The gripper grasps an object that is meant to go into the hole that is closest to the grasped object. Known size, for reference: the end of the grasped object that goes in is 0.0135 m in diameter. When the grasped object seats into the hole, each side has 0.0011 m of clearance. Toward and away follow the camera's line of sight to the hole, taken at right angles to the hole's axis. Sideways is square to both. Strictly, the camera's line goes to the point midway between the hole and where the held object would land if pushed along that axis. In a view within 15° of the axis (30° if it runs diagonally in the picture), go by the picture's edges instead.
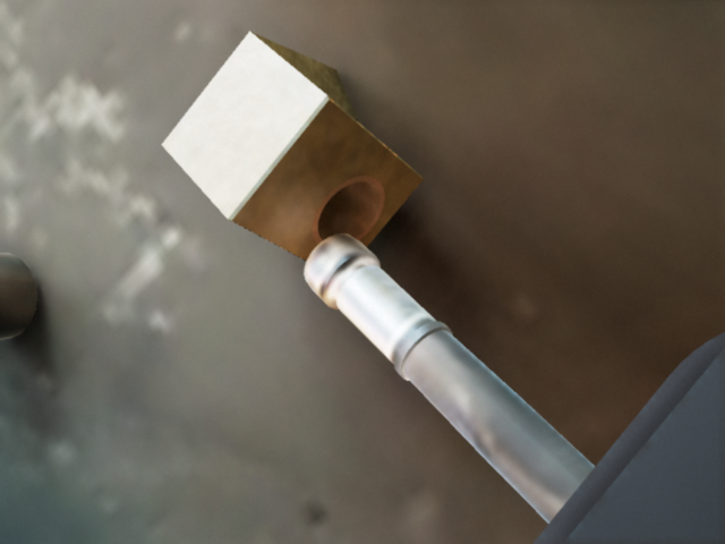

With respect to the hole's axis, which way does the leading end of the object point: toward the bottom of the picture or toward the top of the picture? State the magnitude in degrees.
down, 1°
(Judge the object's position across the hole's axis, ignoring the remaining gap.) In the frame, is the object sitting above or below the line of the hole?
Below
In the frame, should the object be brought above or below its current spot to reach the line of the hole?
Above
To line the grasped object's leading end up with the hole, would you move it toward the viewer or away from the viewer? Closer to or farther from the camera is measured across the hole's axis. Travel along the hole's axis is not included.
away
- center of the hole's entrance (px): (349, 214)
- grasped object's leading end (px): (327, 257)
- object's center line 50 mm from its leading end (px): (498, 423)
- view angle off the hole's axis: 52°
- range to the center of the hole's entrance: 17.4 cm
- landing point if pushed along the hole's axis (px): (309, 238)
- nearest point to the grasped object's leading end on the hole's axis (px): (368, 232)
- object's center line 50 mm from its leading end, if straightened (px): (493, 428)
